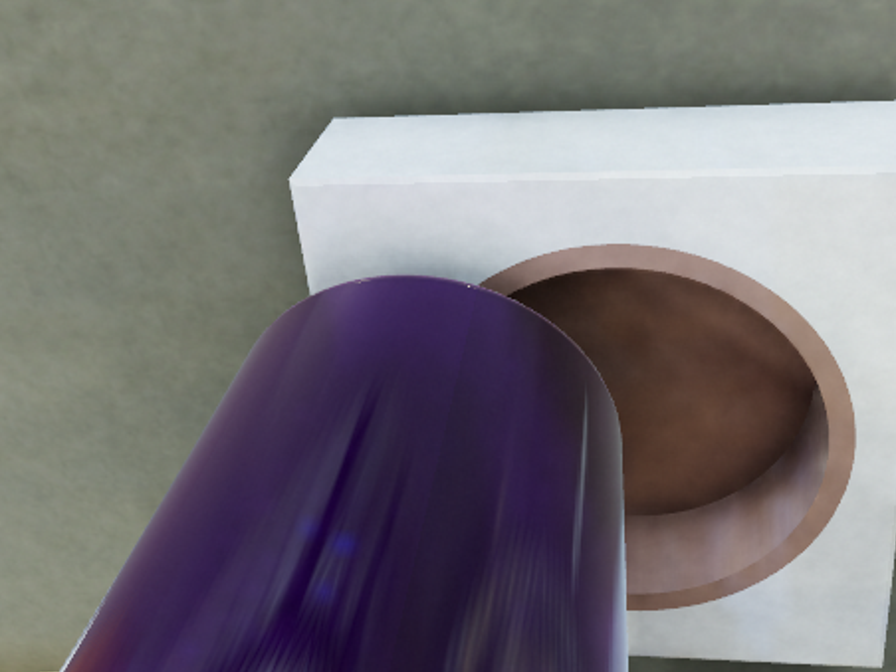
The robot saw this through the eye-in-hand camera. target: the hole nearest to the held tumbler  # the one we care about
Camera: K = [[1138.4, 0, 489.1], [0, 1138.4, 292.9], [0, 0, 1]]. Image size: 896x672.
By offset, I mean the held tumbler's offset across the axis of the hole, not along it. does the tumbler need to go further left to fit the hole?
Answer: no

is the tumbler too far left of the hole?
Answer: yes

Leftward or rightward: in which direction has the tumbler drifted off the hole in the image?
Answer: Leftward

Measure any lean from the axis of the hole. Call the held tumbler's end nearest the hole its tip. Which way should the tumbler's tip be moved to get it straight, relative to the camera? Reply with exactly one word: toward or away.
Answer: away

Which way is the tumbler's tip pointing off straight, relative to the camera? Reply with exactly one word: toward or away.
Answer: toward

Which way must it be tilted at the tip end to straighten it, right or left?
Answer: right

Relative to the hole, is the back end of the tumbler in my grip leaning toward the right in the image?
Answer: Yes

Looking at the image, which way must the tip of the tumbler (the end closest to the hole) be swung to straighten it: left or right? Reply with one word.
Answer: right
